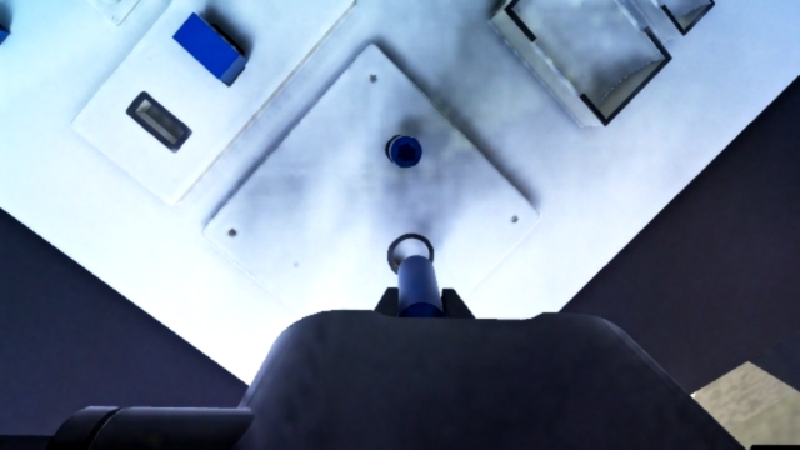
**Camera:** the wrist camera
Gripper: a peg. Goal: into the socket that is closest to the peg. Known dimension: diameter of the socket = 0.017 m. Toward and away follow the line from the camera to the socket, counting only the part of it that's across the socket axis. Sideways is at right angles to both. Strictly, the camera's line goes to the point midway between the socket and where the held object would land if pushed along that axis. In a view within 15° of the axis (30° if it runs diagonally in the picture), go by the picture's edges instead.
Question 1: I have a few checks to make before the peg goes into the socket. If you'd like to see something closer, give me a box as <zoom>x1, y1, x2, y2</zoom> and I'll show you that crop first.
<zoom>330, 210, 480, 360</zoom>
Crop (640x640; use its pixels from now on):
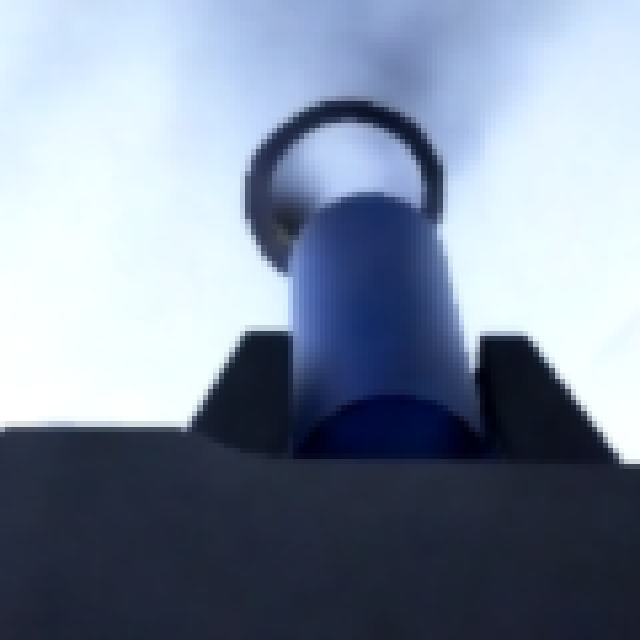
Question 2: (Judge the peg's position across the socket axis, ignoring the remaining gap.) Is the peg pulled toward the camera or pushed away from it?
pushed
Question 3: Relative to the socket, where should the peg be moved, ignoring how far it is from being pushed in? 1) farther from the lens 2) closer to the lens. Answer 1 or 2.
2
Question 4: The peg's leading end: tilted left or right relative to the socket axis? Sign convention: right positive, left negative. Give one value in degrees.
+6.6
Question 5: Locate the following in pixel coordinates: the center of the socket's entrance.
[347, 197]
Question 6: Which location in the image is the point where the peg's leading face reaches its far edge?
[399, 333]
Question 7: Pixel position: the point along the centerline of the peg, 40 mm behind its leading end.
[383, 438]
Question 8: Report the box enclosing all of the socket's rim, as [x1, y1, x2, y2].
[268, 121, 424, 272]
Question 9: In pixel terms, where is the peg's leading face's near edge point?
[337, 197]
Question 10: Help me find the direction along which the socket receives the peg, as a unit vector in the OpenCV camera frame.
[-0.11, -0.22, 0.97]
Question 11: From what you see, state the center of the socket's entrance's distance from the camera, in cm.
20.9 cm
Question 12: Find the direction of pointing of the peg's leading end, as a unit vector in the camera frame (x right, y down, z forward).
[0.00, -0.25, 0.97]
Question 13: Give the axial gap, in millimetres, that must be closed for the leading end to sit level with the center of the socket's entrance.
14.2 mm
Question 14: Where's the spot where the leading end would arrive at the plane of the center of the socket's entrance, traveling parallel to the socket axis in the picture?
[349, 224]
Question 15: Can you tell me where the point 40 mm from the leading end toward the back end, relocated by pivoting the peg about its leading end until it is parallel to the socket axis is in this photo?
[440, 426]
